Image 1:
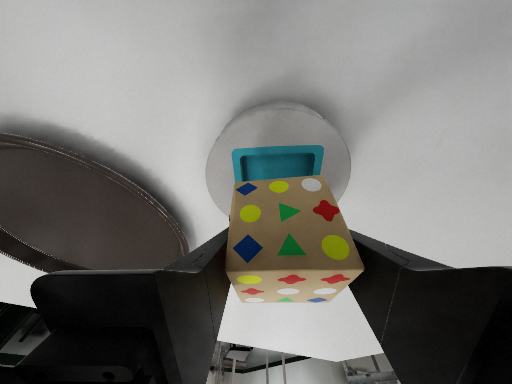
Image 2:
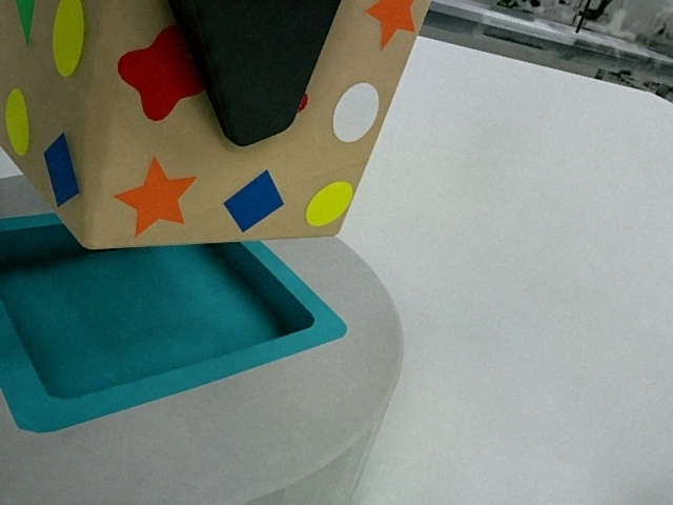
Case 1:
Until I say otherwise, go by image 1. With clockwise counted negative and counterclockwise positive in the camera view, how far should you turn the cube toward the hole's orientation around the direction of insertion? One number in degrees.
-3°

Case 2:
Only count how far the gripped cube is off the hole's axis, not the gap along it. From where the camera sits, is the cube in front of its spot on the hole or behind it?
behind

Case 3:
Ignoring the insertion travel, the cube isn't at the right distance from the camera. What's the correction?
Bring it closer to the camera.

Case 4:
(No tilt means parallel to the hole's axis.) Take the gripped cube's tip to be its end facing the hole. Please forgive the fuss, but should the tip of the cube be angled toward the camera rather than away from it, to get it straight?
No
